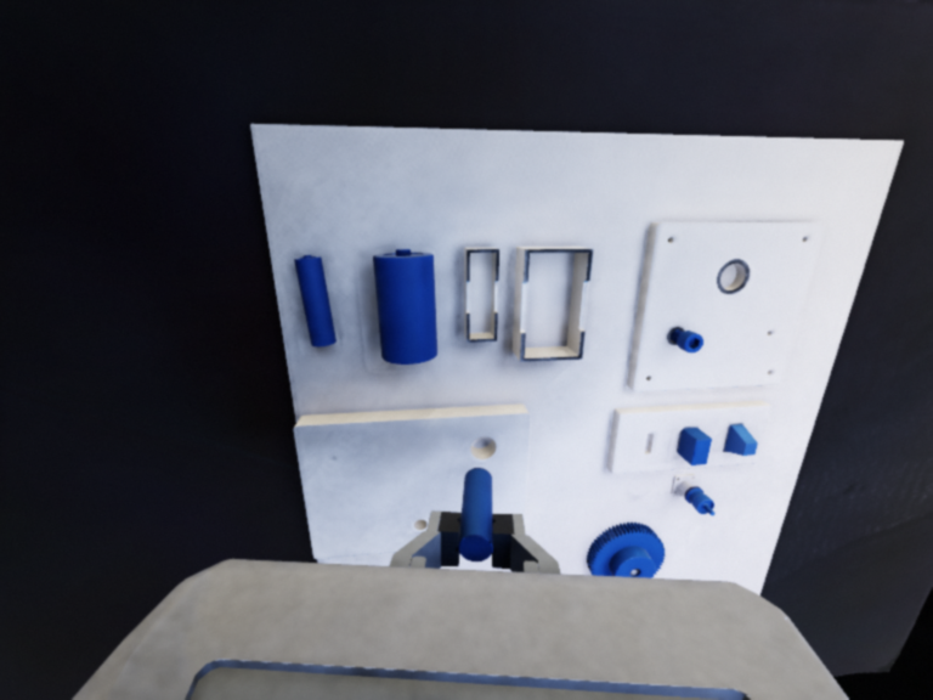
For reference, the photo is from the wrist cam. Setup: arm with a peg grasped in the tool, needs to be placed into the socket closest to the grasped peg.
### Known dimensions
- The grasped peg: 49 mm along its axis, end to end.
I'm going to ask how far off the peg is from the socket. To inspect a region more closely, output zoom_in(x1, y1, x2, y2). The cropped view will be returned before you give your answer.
zoom_in(400, 400, 590, 590)
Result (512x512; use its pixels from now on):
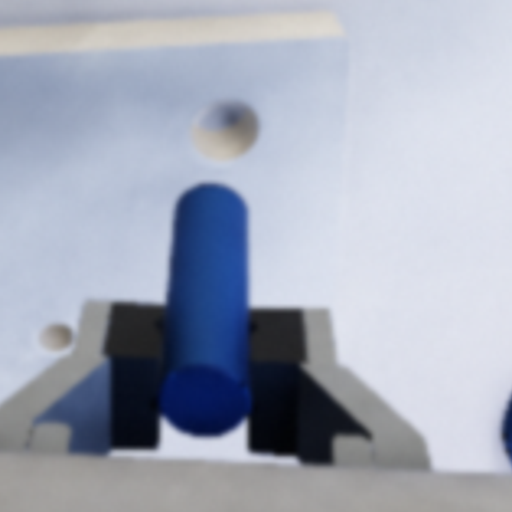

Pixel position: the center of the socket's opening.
(225, 130)

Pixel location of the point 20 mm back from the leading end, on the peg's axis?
(208, 280)

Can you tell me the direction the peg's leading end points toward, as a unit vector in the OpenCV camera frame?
[0.05, -0.33, 0.94]

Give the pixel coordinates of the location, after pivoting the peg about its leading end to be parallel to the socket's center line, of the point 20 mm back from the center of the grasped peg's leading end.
(226, 278)

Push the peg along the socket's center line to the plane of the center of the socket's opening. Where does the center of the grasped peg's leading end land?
(187, 111)

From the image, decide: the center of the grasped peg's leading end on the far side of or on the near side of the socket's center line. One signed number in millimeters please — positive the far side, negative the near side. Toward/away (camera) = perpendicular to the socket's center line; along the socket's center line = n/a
-8

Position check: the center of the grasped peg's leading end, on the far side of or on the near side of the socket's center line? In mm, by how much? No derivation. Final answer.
near side, 8 mm

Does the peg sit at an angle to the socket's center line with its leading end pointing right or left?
right

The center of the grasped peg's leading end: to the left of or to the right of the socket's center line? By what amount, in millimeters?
left, 8 mm

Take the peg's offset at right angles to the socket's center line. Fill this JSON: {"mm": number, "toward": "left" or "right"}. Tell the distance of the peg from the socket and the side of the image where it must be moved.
{"mm": 8, "toward": "right"}
